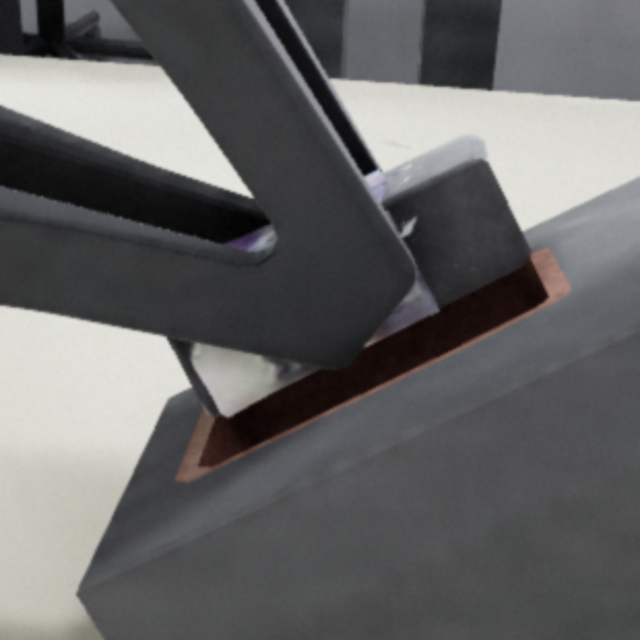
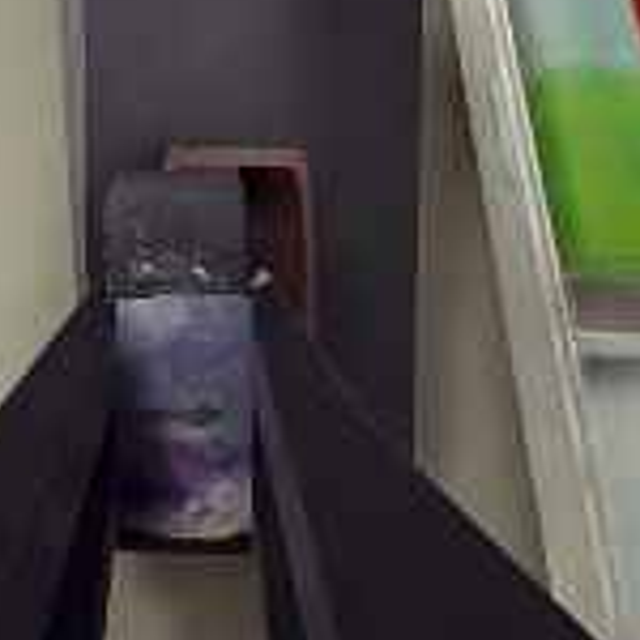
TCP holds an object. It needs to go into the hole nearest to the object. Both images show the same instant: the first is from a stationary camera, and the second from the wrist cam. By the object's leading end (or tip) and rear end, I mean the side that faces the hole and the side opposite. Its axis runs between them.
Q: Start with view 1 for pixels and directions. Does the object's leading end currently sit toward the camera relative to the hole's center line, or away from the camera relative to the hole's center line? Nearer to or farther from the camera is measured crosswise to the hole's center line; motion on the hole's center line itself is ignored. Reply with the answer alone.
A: Away
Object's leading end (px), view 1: (373, 320)
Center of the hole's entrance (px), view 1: (374, 357)
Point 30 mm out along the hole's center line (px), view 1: (250, 120)
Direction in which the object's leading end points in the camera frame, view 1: [0.42, 0.88, 0.21]
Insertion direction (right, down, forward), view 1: [0.42, 0.88, 0.21]
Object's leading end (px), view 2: (187, 326)
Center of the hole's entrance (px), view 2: (240, 327)
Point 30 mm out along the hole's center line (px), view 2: (251, 435)
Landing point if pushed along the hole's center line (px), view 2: (187, 321)
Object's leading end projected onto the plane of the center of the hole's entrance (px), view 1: (380, 333)
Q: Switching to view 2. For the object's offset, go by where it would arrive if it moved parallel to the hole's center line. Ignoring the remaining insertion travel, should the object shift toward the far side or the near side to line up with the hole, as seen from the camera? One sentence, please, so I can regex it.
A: It should shift toward the far side.
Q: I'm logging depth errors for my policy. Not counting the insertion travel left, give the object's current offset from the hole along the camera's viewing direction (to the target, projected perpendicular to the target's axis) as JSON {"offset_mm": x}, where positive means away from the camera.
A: {"offset_mm": -1}
